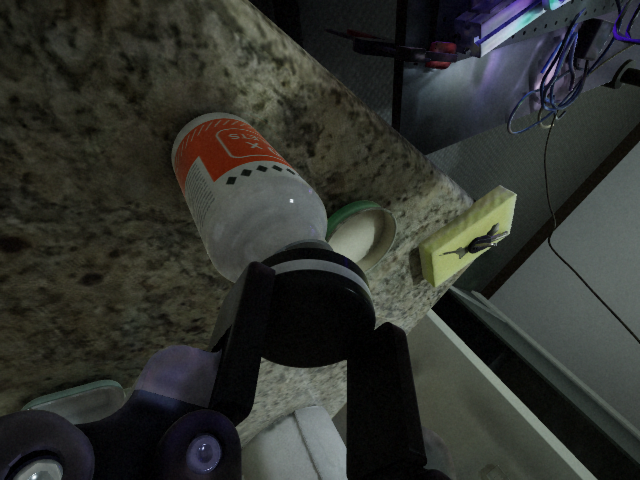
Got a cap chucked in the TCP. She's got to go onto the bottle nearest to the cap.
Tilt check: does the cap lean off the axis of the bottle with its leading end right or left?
right
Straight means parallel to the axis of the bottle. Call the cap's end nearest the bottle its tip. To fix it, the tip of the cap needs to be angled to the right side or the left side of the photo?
It needs to be angled to the left side.
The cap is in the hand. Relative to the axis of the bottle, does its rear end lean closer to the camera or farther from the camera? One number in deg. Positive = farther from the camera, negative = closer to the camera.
-13
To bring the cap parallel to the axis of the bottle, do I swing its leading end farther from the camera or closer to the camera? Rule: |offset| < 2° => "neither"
closer
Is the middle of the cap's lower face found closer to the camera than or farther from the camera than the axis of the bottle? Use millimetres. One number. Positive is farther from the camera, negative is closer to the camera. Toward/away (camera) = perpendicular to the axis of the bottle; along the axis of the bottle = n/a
-3.9
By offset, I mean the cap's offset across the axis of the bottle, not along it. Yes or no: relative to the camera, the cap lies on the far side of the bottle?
No
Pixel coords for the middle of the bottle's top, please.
[297, 275]
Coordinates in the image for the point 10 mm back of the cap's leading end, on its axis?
[307, 319]
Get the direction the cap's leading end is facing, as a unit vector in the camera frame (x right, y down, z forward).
[-0.04, -0.60, 0.80]
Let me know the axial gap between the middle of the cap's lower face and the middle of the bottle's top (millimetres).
12.6
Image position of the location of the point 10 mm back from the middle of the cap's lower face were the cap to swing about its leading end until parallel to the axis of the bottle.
[322, 318]
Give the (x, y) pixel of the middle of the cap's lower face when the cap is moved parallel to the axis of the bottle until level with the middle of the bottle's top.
[291, 270]
